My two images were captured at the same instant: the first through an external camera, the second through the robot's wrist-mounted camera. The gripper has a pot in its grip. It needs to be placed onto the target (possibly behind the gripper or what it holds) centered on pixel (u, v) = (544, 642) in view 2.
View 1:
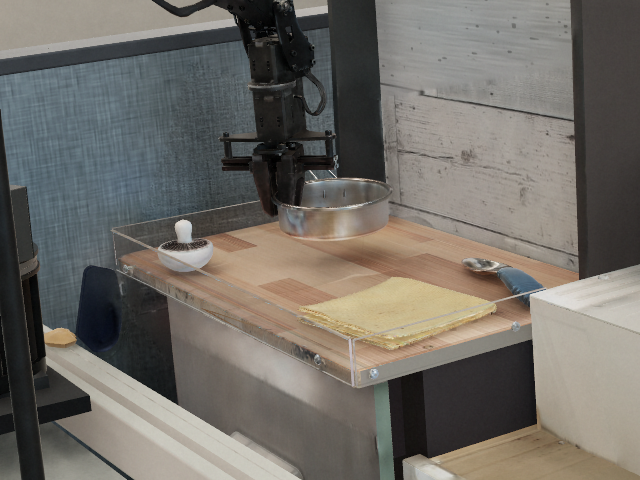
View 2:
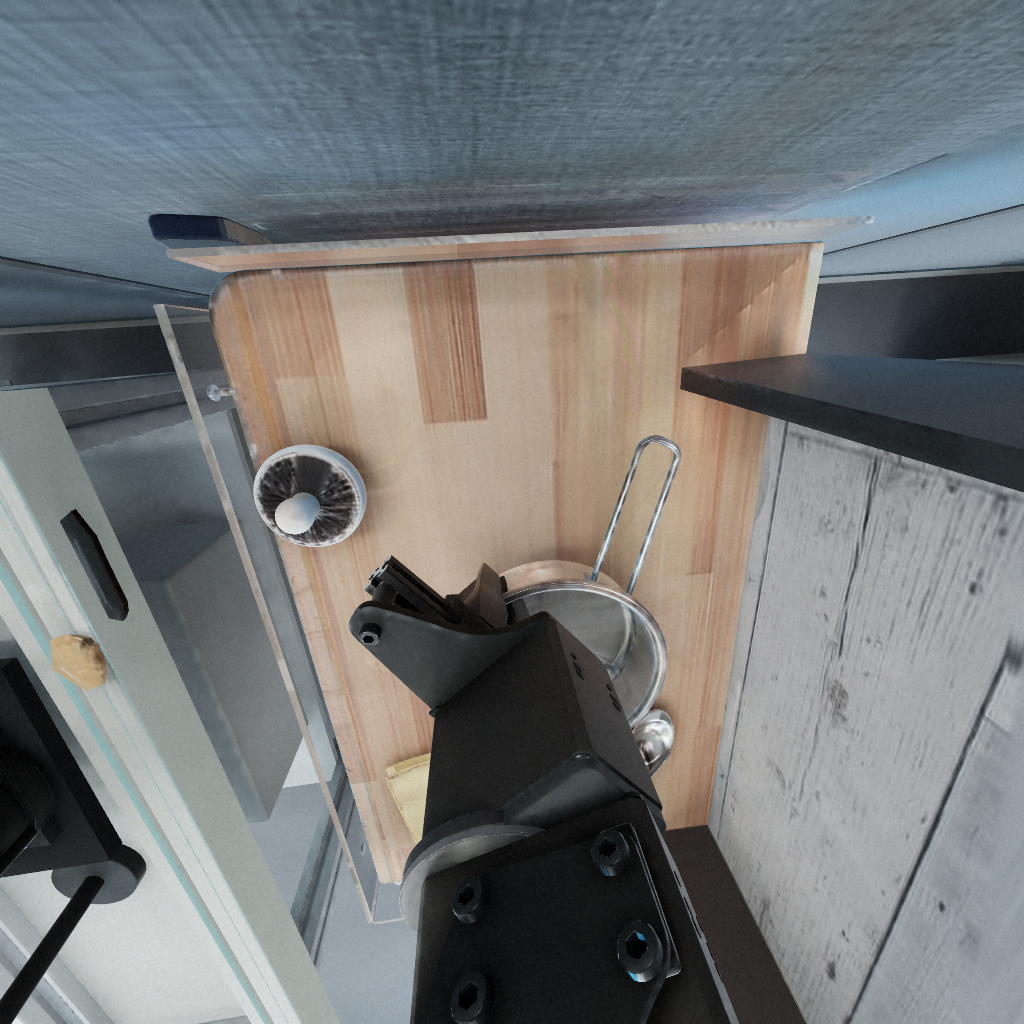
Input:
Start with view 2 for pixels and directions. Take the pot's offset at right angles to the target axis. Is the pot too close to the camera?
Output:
Yes.
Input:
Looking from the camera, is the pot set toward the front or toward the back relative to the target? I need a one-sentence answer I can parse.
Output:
It is set toward the front.
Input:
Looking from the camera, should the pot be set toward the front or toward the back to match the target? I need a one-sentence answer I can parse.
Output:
It should be set toward the back.
